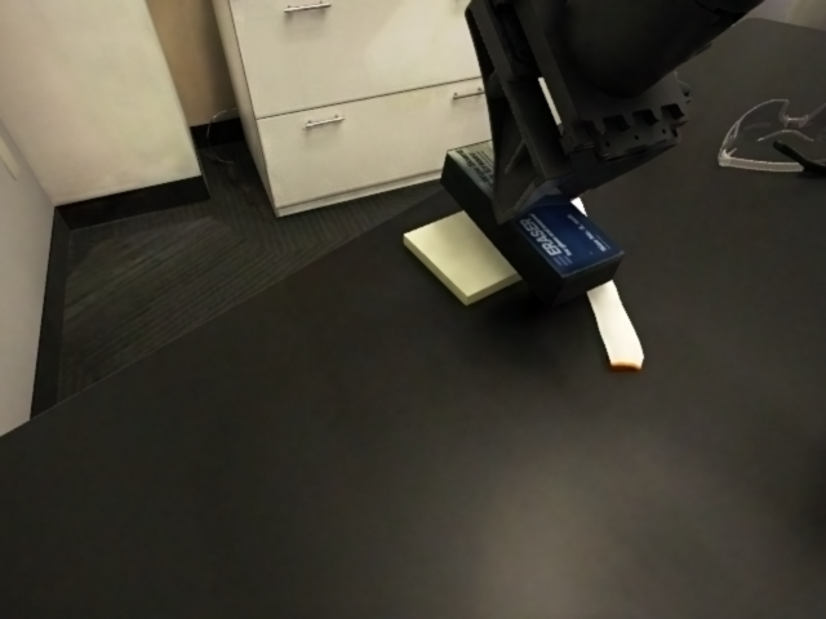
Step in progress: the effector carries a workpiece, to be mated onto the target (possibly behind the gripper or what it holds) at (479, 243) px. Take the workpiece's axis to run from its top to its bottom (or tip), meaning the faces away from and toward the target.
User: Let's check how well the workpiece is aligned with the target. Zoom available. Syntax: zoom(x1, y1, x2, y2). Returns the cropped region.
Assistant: zoom(320, 50, 770, 500)
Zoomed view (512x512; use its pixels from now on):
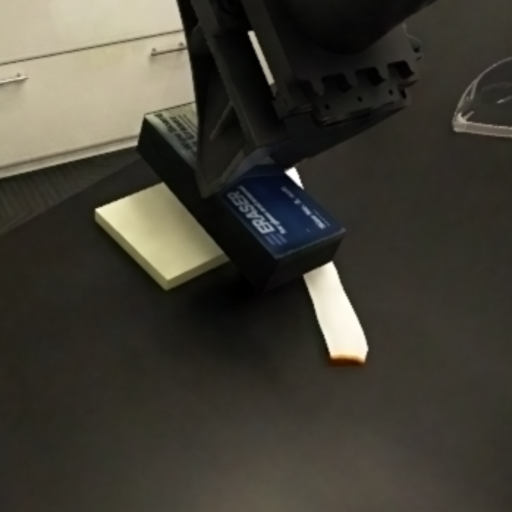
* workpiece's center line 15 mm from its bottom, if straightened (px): [230, 182]

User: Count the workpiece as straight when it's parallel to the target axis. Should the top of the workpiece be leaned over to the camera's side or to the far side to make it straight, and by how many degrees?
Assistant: To the far side, 5.0 degrees.

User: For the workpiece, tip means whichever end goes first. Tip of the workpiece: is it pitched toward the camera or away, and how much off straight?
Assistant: Away, 5.0°

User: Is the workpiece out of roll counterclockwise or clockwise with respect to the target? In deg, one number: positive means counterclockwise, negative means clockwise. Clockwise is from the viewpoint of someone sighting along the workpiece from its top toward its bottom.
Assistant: -1.7

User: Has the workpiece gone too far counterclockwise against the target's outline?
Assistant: No
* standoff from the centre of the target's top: 13.8 mm
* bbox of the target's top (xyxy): [94, 169, 272, 280]
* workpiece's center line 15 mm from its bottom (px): [235, 184]

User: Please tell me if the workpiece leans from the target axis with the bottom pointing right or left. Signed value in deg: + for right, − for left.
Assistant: -9.7

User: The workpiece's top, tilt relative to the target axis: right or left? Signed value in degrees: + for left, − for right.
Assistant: -9.7
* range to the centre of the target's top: 37.2 cm
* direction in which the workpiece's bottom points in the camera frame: [-0.11, 0.61, 0.78]

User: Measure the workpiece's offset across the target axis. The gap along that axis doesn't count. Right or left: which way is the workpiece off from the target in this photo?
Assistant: It's off to the right.

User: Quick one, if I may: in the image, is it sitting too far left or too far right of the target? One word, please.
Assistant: right
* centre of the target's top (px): [180, 219]
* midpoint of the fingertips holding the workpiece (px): [231, 180]
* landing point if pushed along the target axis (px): [225, 221]
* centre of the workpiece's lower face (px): [228, 203]
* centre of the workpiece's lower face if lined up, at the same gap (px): [181, 201]
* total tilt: 10.9°
